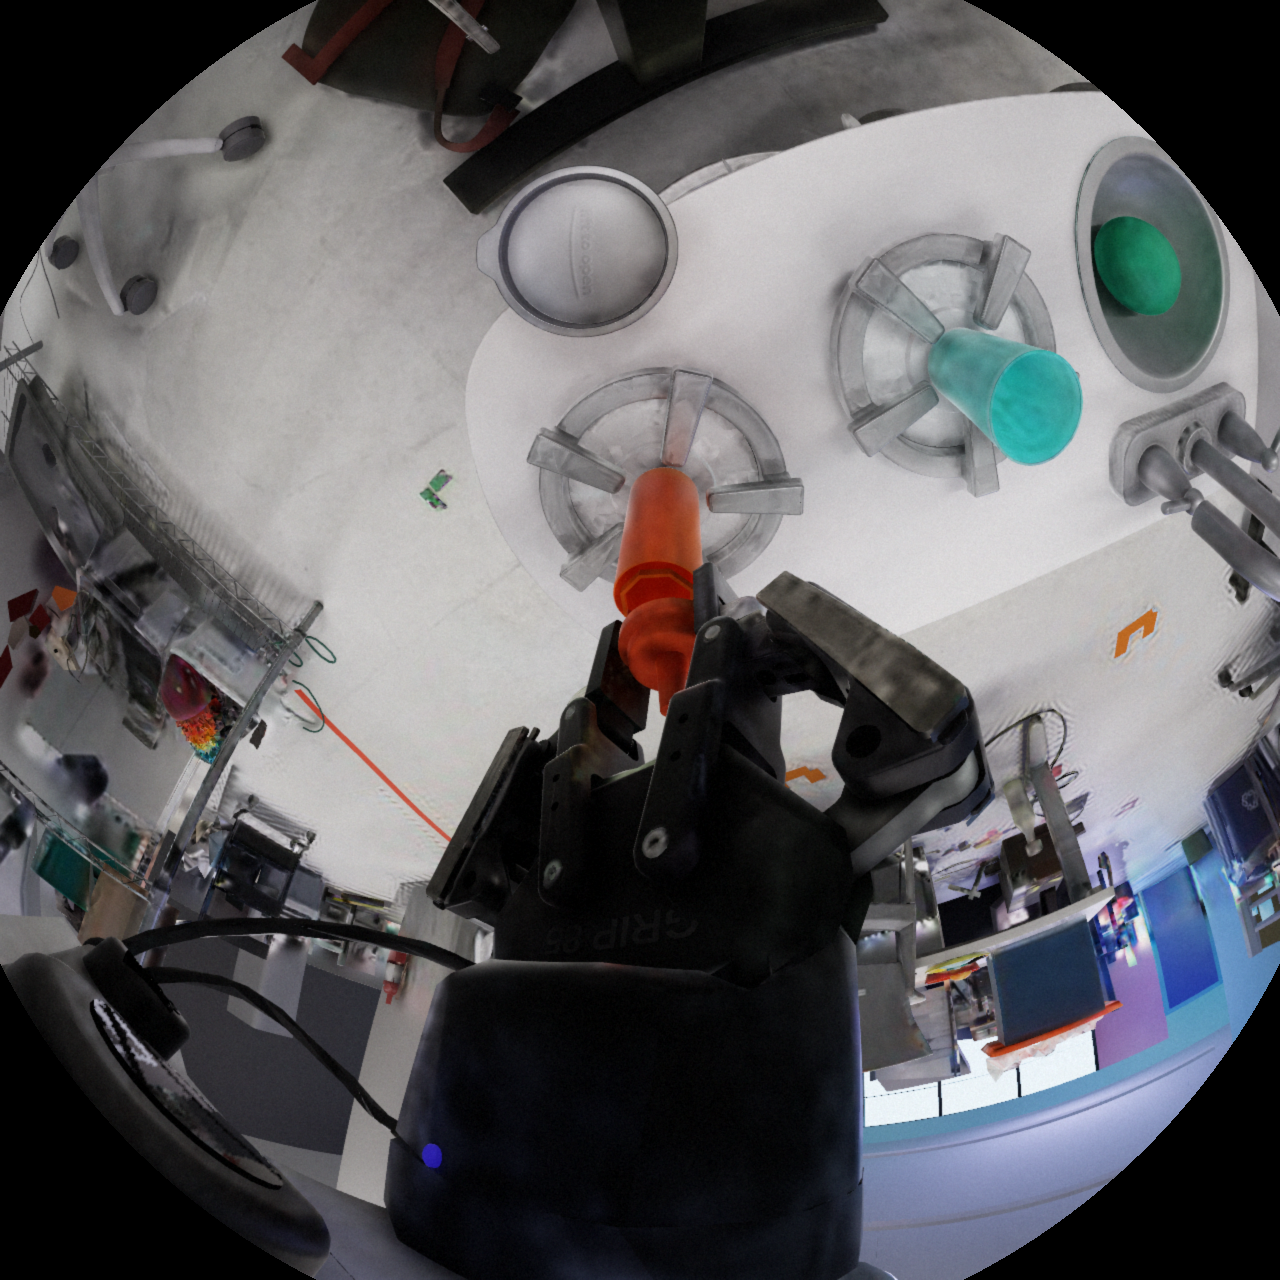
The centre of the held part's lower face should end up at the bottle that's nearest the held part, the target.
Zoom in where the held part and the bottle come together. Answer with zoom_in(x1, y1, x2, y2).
zoom_in(530, 450, 800, 720)
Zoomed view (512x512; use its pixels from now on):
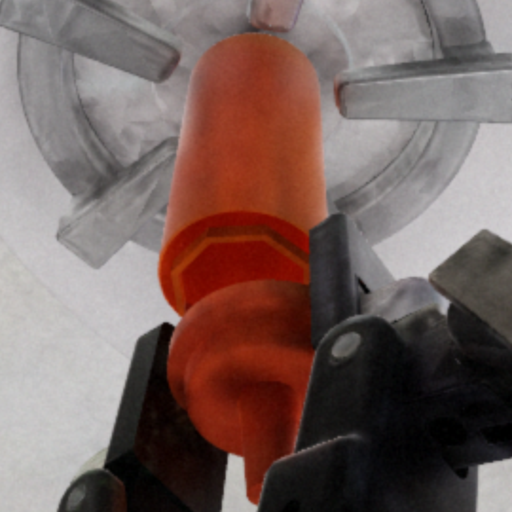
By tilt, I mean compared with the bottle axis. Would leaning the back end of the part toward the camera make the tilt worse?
Yes
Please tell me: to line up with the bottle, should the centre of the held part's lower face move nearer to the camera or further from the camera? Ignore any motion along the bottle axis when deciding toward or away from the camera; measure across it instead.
further
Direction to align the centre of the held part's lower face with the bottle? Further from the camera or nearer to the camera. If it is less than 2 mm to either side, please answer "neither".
further
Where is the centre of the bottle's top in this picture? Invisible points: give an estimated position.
(242, 291)
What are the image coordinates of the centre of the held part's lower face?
(270, 358)
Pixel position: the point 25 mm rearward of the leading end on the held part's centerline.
(268, 463)
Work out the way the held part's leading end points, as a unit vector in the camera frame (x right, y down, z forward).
[0.06, -0.65, 0.76]
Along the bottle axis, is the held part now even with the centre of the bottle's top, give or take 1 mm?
no
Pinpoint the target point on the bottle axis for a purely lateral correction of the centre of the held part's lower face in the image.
(238, 387)
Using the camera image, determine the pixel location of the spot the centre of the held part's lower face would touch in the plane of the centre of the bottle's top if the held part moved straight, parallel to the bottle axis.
(271, 262)
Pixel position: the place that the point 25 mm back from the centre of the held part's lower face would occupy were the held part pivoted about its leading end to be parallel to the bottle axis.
(268, 469)
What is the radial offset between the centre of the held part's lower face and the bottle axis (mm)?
9 mm
